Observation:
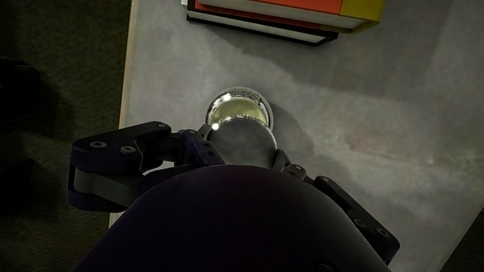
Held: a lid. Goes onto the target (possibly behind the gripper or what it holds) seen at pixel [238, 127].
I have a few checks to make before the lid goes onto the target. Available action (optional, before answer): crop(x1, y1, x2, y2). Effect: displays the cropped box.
crop(160, 90, 310, 240)
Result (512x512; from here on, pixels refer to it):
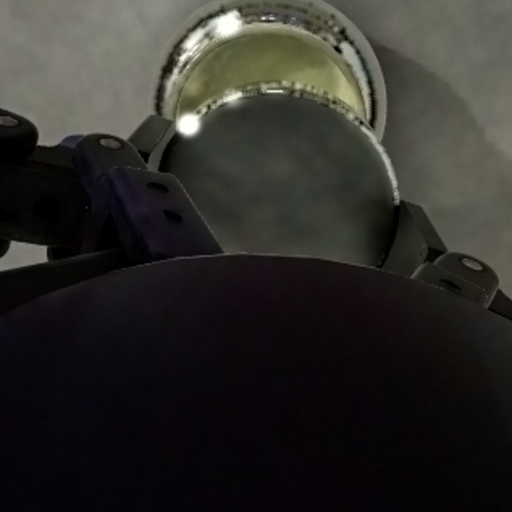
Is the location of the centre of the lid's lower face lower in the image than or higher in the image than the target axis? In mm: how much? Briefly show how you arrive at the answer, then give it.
Leading end at [275, 196], target at [267, 127]
Gap along the axis ≈ 27.9 mm
Pushed straight on, it lands at [275, 167]
Its miss has a component of 39.9 px toward the bottom of the picture
Scale that way ≈ 3.15 px/mm
Offset = 39.9 / 3.15 = 12.7 mm
Answer: 12.7 mm lower
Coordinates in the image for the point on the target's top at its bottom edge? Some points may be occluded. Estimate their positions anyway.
[267, 222]
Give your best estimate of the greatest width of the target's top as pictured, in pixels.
201
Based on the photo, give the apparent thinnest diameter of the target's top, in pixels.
195
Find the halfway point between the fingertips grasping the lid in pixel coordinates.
[277, 185]
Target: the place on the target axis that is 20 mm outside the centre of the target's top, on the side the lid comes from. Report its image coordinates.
[266, 143]
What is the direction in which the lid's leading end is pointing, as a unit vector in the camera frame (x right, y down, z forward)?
[0.00, -0.25, 0.97]
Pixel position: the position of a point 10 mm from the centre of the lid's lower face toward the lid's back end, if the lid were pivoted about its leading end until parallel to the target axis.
[275, 209]
